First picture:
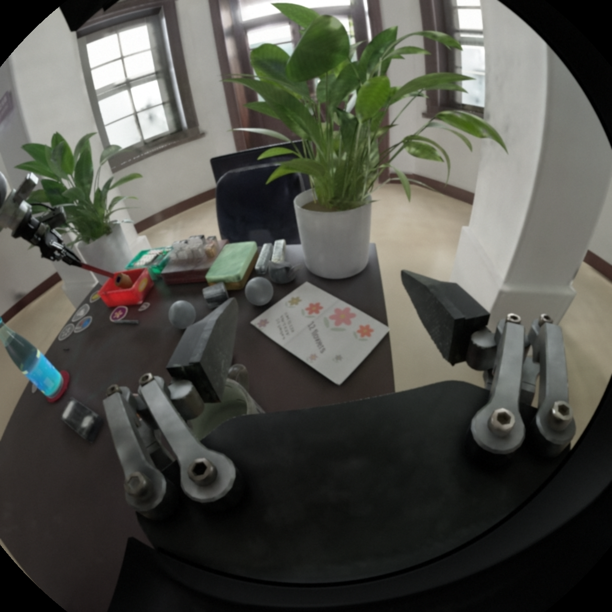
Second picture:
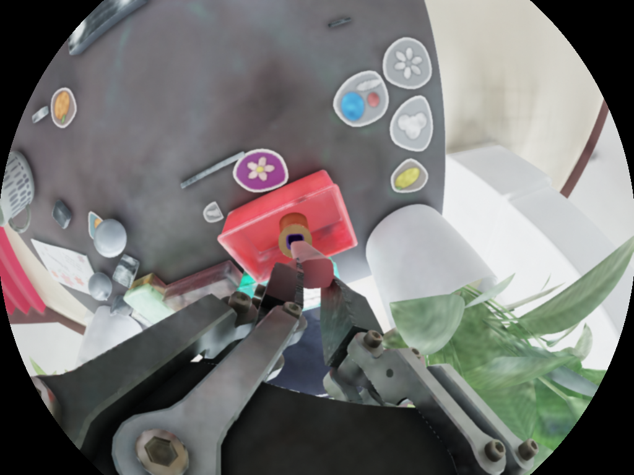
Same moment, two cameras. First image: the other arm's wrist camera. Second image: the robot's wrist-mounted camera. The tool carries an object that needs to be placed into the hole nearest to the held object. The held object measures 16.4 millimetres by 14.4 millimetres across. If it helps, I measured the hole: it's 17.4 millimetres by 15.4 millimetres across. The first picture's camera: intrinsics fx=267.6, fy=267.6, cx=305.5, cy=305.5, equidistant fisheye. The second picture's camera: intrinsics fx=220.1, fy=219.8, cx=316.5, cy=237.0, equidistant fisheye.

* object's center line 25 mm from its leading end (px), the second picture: [300, 250]
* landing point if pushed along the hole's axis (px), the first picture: [118, 277]
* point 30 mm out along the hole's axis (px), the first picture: [110, 276]
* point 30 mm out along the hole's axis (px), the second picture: [294, 245]
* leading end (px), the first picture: [112, 275]

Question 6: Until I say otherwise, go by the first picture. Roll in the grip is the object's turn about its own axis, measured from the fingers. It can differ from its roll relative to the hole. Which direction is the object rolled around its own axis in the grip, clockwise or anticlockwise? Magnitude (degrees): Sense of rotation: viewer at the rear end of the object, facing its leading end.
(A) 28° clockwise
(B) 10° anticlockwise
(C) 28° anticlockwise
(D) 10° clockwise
C
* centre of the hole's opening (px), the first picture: [118, 279]

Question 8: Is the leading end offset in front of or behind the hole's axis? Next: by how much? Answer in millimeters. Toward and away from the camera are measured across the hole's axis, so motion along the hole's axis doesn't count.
4 mm behind

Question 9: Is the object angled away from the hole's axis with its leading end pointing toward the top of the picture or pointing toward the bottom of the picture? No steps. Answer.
up

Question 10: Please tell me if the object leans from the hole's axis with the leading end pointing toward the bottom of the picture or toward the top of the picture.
up

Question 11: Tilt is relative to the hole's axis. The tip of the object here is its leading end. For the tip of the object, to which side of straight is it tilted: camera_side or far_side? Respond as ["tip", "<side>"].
["tip", "camera_side"]

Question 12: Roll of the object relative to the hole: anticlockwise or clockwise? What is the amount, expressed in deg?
1° anticlockwise
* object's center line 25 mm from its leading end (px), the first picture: [105, 273]
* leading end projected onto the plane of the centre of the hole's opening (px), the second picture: [298, 245]
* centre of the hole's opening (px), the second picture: [295, 241]
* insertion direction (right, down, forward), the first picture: [0.26, 0.22, 0.94]

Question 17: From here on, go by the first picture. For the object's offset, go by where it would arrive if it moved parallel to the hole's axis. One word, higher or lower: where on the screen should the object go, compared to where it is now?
lower

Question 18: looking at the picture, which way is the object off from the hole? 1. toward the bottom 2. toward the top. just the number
2
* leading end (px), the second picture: [298, 248]
